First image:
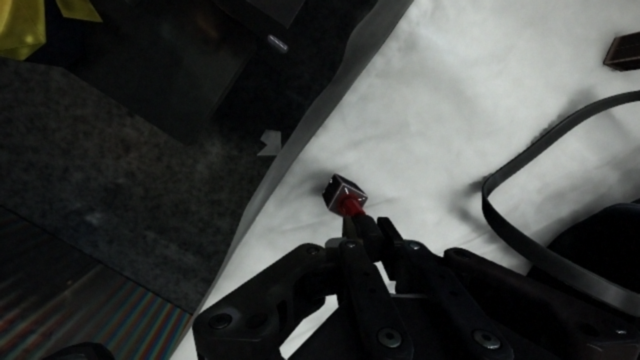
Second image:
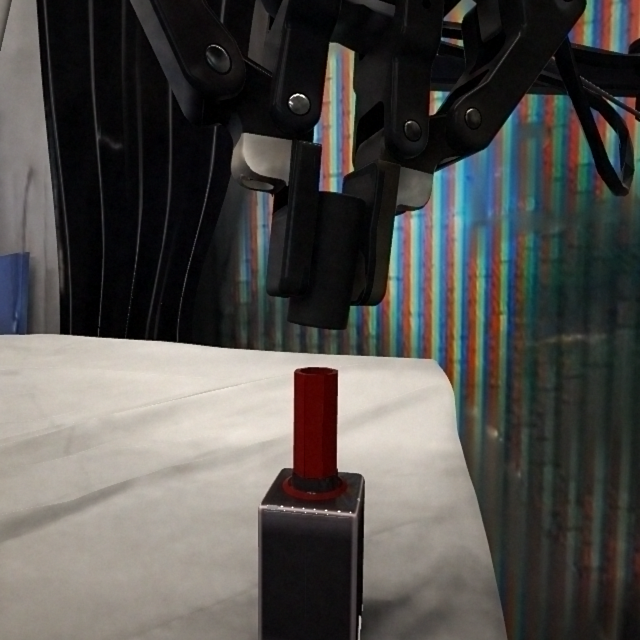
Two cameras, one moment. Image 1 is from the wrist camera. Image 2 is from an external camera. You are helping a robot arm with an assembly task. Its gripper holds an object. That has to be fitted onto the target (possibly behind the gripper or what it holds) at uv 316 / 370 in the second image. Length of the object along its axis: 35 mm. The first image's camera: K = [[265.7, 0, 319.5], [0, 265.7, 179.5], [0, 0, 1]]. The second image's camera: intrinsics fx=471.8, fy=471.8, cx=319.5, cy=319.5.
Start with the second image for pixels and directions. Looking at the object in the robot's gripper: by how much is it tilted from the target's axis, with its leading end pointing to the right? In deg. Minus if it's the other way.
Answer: -8.6

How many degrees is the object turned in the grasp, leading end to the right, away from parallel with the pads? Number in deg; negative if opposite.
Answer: -1.6

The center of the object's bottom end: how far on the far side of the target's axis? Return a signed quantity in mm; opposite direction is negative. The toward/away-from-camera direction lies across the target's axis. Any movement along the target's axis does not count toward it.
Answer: +0.4
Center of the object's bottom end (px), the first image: (363, 226)
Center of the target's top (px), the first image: (358, 218)
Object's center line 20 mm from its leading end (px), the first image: (368, 238)
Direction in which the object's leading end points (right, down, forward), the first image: [0.02, -0.18, 0.98]
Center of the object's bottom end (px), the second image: (316, 324)
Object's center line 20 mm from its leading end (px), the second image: (327, 252)
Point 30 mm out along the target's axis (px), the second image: (316, 261)
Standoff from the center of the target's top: 12.7 mm
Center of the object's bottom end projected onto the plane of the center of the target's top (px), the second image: (316, 370)
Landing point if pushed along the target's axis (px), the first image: (358, 219)
